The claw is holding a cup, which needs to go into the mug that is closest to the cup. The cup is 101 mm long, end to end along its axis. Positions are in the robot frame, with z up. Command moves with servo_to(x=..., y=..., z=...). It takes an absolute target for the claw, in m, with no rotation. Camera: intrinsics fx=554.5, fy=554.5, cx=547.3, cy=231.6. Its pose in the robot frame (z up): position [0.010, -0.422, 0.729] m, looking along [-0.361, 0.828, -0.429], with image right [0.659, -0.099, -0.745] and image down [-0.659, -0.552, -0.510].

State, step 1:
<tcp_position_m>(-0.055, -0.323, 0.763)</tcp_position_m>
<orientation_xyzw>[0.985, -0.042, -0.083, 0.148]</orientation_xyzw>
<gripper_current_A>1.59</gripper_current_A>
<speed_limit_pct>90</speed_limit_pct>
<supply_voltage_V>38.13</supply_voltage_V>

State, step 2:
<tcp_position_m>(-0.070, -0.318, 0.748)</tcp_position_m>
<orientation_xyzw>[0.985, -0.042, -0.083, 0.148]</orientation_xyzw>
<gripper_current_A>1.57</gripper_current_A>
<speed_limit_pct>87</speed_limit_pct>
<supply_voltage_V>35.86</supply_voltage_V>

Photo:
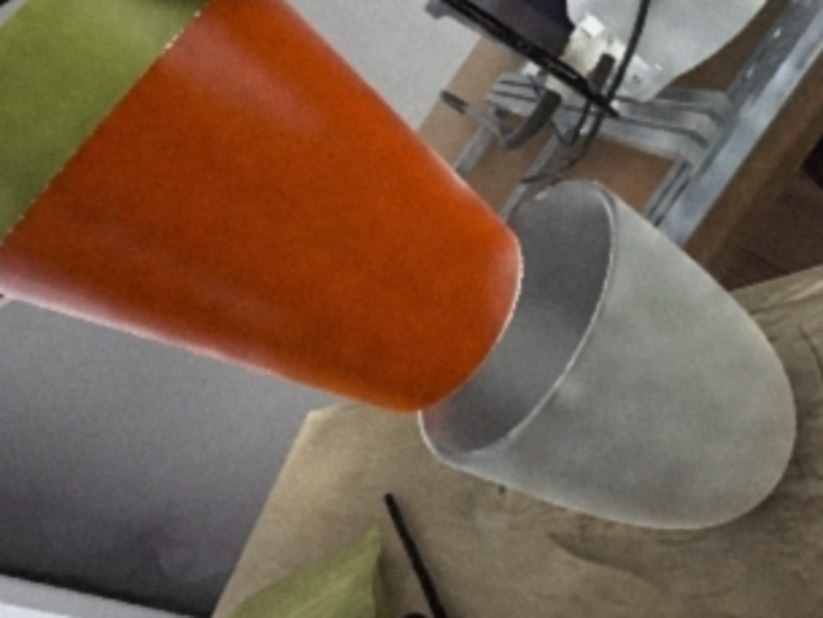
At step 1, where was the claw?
(-0.055, -0.323, 0.763)
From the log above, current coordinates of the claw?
(-0.070, -0.318, 0.748)
